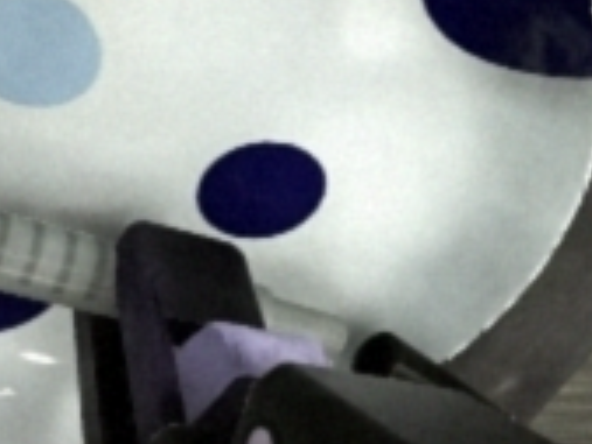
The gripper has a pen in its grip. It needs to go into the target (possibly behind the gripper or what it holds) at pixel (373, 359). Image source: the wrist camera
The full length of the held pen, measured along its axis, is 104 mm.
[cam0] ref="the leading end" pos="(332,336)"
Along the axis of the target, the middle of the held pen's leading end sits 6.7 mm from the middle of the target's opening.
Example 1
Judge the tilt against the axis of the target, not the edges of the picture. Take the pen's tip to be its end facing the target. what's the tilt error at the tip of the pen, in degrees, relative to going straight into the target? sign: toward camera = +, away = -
-5°
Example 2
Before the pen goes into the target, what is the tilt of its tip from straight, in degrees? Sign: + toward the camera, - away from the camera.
-5°
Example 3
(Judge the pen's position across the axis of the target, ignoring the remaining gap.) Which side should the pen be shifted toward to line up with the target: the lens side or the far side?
the lens side
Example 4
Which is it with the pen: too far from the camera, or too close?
Too far from the camera, 6 mm.
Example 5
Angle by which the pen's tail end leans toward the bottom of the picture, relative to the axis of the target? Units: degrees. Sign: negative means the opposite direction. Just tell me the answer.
15
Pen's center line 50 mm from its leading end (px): (86,272)
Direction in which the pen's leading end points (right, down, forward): [0.79, 0.27, 0.55]
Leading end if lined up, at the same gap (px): (350,343)
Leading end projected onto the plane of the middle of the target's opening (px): (355,352)
